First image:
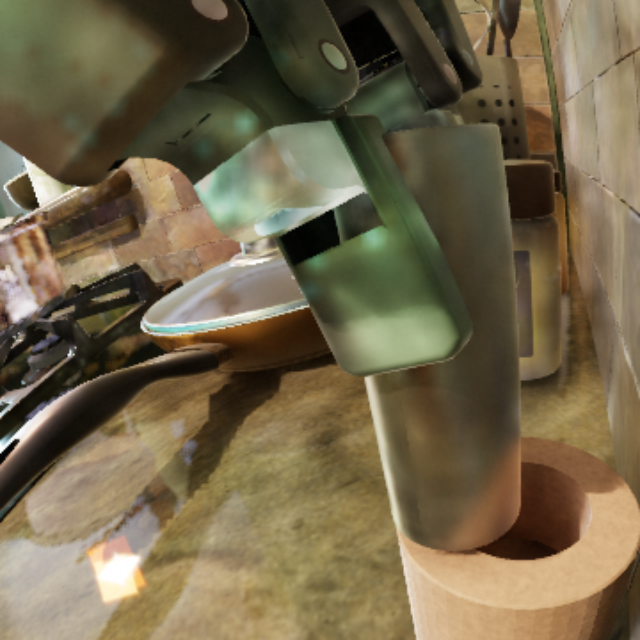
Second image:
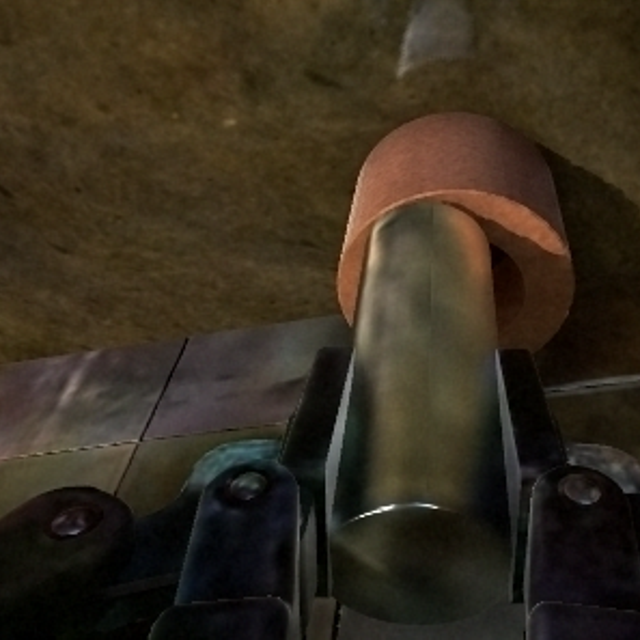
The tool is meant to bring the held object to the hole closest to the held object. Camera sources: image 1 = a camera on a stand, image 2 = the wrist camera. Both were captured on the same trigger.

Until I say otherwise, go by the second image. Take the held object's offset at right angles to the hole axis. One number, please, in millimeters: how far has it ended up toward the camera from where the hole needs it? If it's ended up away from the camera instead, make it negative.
+13.1 mm
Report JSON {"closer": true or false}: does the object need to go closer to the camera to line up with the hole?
{"closer": false}
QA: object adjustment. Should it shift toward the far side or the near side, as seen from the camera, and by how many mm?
Far side, 13.1 mm
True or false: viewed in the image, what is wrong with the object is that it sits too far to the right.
False
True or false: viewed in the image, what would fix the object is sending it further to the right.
True
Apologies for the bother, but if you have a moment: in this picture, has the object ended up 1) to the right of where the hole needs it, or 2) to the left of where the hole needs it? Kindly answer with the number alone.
2
